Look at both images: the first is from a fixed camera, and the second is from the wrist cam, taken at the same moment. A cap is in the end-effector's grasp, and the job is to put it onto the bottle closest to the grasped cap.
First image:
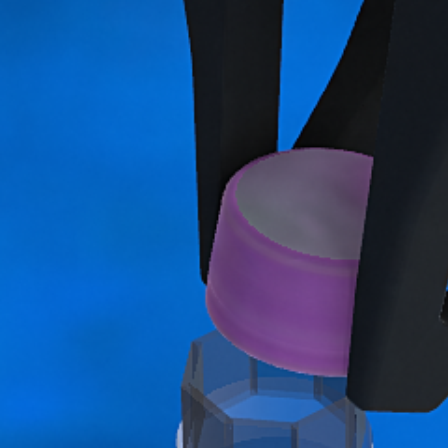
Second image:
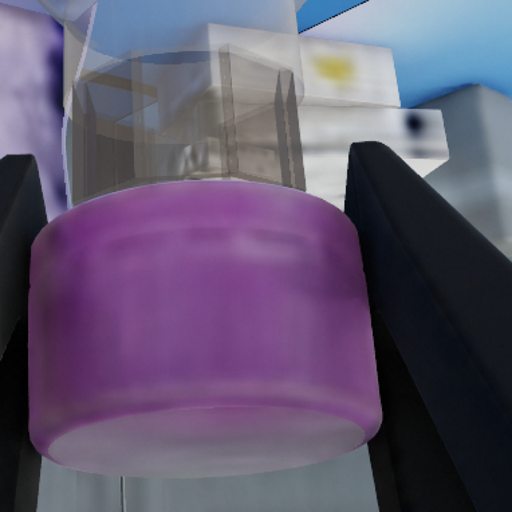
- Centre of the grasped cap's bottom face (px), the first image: (319, 312)
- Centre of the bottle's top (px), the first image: (273, 370)
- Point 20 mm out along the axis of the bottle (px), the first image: (270, 251)
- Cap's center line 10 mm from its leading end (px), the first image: (328, 249)
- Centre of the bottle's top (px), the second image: (190, 209)
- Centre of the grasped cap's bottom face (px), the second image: (193, 252)
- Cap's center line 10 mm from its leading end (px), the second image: (200, 361)
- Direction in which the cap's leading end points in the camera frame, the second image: [-0.04, -0.82, 0.57]
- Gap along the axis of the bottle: 6.2 mm
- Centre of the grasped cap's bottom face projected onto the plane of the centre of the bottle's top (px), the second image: (189, 187)
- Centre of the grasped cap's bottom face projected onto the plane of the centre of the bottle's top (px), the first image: (319, 348)
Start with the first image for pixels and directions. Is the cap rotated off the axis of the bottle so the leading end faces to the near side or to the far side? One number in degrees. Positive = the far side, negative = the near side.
-5
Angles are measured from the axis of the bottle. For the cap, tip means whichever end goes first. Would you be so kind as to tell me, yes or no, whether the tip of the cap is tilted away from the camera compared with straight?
No
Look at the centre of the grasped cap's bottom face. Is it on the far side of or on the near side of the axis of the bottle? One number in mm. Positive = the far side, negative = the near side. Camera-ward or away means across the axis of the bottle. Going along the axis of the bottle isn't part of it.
4.4
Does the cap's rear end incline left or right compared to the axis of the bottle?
Right
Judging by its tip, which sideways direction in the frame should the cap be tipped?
Right
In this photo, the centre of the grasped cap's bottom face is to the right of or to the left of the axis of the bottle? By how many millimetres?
6.2 mm right
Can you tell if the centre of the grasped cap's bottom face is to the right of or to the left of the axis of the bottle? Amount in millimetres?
6.2 mm right
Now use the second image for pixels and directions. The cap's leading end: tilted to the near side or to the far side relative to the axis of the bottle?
Far side
